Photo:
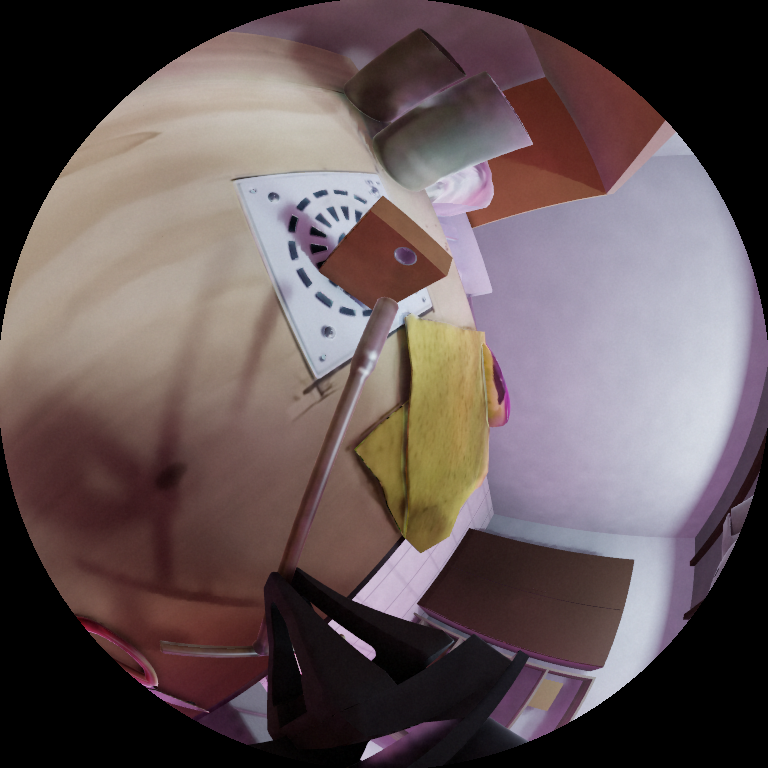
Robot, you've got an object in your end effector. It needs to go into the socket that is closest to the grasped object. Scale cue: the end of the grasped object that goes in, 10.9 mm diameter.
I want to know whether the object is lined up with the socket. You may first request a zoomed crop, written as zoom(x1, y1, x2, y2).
zoom(330, 200, 500, 370)
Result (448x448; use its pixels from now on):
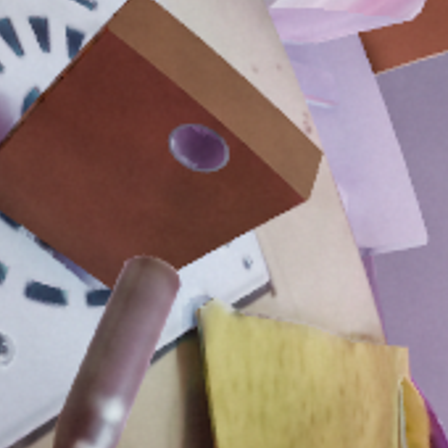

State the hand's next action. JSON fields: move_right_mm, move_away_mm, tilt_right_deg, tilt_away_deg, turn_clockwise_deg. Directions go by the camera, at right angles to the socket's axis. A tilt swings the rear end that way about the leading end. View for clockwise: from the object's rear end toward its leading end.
{"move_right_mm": -2.4, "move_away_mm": -0.3, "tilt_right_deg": -1, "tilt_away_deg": -9, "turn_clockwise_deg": 0}
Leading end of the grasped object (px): [154, 270]
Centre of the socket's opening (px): [198, 148]
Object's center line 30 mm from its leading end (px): [93, 416]
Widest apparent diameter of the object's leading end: 60 px
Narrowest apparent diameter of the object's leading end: 28 px
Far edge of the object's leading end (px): [148, 282]
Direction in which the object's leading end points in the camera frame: [0.35, -0.92, 0.19]
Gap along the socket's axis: 3.5 cm
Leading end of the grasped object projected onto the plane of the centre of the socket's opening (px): [208, 154]
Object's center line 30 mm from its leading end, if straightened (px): [93, 406]
